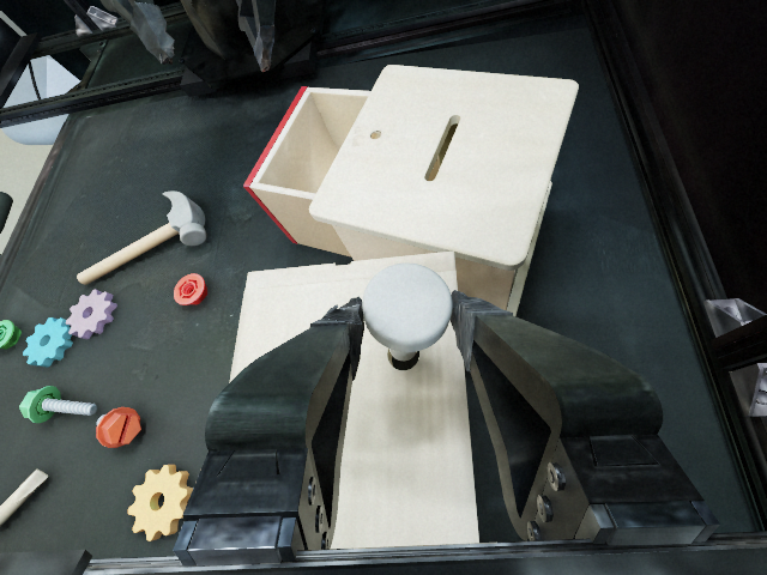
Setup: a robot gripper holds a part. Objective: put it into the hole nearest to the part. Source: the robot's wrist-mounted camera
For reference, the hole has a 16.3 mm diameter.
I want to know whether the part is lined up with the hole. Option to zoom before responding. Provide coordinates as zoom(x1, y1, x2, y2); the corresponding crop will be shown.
zoom(350, 280, 470, 400)
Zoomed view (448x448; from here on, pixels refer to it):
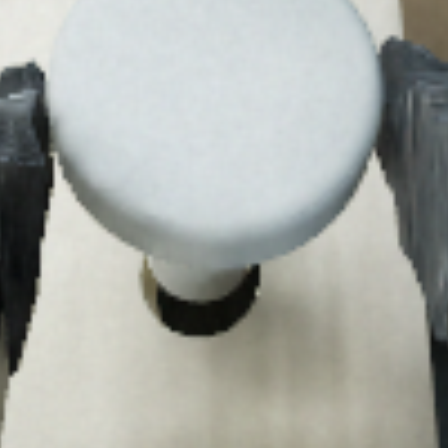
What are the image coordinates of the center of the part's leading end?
(198,252)
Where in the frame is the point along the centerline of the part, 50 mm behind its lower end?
(213,97)
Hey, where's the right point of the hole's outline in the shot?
(260,273)
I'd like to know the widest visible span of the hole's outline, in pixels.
121 px
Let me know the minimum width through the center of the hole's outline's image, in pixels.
117 px
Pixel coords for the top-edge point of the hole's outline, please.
(198,217)
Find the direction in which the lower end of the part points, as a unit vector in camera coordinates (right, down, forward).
[0.02, 0.46, 0.89]
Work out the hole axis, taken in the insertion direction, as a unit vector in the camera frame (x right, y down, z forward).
[0.21, 0.39, 0.89]
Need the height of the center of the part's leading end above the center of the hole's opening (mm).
3.3 mm
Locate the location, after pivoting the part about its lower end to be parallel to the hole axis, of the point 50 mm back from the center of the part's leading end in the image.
(117,130)
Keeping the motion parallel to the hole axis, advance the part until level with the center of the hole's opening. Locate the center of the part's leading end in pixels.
(202,259)
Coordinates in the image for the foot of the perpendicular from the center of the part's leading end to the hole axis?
(195,270)
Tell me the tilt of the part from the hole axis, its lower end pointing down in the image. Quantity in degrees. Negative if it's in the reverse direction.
4
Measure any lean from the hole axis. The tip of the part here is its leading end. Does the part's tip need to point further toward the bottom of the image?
No
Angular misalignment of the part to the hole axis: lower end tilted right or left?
Left
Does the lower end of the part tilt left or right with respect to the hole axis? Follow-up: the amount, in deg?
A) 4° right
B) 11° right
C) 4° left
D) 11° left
D
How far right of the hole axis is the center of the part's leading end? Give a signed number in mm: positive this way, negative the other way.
0.5
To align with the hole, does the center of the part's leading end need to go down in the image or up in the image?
Down
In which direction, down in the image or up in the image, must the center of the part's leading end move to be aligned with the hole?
Down
